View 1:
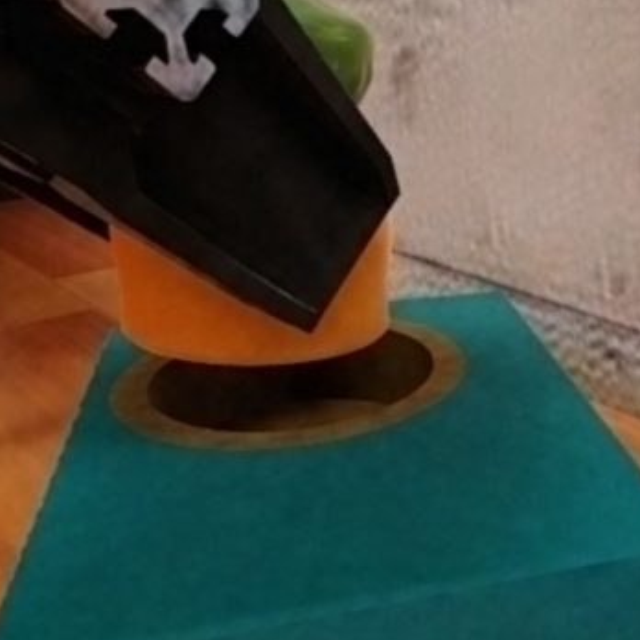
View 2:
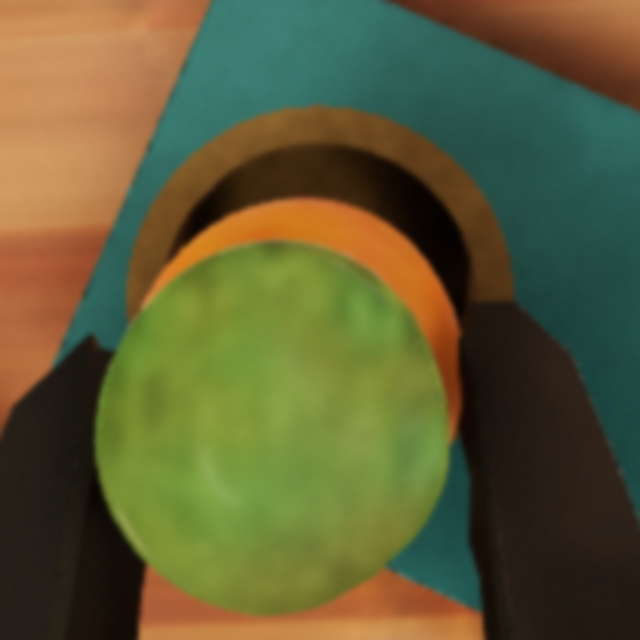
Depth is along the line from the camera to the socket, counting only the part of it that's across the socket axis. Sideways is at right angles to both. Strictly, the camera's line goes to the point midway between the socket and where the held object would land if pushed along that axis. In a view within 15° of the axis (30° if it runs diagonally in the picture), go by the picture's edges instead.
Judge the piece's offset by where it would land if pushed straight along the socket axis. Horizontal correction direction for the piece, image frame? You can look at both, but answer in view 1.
right
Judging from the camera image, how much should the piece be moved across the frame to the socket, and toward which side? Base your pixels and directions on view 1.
4.0 mm toward the right
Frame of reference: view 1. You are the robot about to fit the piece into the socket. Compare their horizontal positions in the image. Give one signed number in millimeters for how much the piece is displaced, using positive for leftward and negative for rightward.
+4.0 mm
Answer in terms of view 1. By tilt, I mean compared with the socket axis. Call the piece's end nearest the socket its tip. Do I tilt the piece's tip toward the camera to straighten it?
No.
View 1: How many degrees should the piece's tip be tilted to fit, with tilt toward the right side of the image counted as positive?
5°
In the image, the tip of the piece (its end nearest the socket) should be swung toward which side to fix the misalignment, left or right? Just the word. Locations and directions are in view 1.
right
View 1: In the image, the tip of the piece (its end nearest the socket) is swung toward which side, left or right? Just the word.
left
